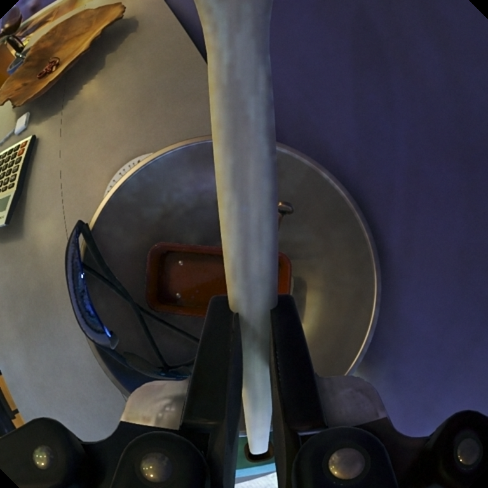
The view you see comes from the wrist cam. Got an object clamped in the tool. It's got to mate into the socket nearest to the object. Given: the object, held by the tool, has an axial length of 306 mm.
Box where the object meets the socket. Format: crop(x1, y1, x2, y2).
crop(210, 388, 310, 488)
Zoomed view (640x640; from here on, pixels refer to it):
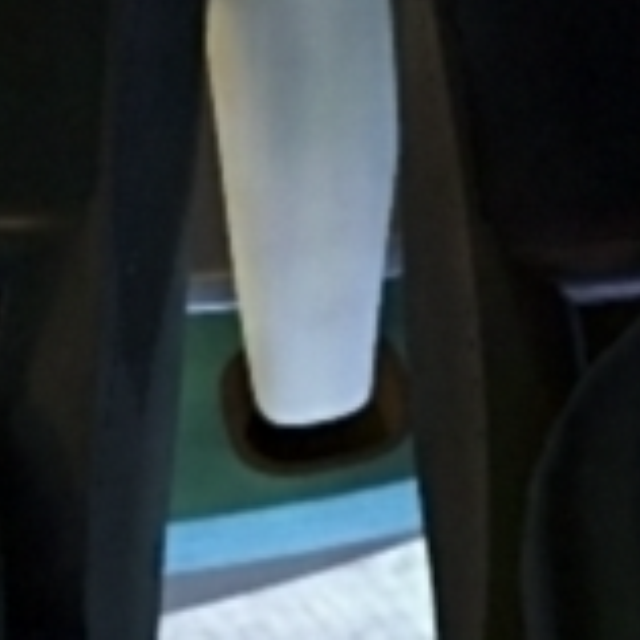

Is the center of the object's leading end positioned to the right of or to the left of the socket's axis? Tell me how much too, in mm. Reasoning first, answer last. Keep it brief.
Leading end at [311, 385], socket at [316, 400]
Gap along the axis ≈ 11.5 mm
Pushed straight in, it lands at [312, 412]
Its miss has a component of 4.5 px to the left
Scale that way ≈ 9.65 px/mm
Offset = 4.5 / 9.65 = 0.5 mm
Answer: left, 0.5 mm

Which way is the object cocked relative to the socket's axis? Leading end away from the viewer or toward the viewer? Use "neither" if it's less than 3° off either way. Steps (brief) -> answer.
If it were straight, the object would be seen about 16° from end-on
It's seen about 17° from end-on
Its back end leans 17 - 16 = 1° away from the viewer, so its leading end points toward the viewer
Answer: neither

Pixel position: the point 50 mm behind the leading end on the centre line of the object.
[300, 195]

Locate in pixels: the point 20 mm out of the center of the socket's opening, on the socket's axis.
[315, 348]

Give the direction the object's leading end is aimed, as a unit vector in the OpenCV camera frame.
[0.06, 0.93, 0.36]
